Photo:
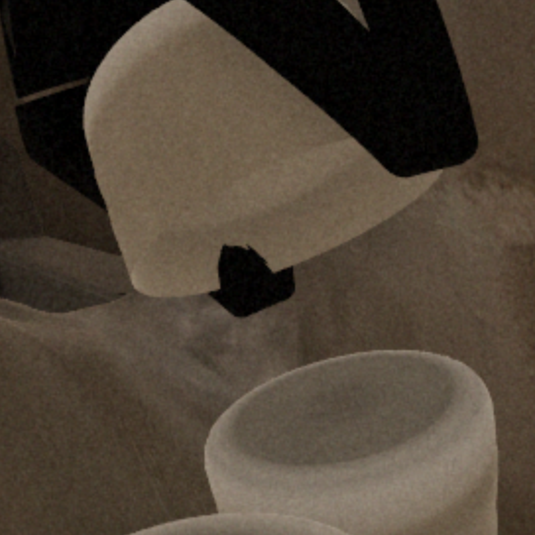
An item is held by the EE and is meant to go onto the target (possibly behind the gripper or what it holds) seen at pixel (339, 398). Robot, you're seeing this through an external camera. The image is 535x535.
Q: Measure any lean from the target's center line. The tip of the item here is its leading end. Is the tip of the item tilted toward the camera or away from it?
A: toward
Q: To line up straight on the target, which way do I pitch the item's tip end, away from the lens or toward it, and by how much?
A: Away from the lens, 17°
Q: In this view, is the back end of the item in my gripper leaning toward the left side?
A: Yes
